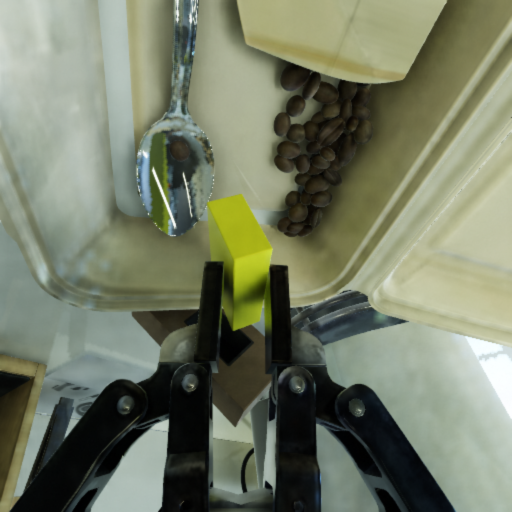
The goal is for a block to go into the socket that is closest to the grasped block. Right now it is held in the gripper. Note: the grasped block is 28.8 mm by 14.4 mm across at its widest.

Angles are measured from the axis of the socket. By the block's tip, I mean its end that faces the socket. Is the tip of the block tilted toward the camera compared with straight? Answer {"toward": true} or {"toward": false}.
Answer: {"toward": false}
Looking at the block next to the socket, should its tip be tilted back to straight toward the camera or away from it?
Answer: Its tip should be tilted back toward the camera.
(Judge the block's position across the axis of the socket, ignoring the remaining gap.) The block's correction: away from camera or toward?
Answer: Toward the camera.
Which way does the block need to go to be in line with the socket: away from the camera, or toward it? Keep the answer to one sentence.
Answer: It needs to go toward the camera.
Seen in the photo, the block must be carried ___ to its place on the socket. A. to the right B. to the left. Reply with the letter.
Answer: B
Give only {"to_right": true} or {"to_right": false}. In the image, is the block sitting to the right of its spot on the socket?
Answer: {"to_right": true}
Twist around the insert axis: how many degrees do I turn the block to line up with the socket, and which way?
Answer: 24°, counterclockwise
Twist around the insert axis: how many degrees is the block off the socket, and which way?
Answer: 24°, clockwise
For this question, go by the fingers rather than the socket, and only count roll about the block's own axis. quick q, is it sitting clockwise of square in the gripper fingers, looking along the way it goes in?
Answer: no
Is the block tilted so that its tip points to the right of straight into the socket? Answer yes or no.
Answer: yes
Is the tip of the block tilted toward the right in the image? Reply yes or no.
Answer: yes
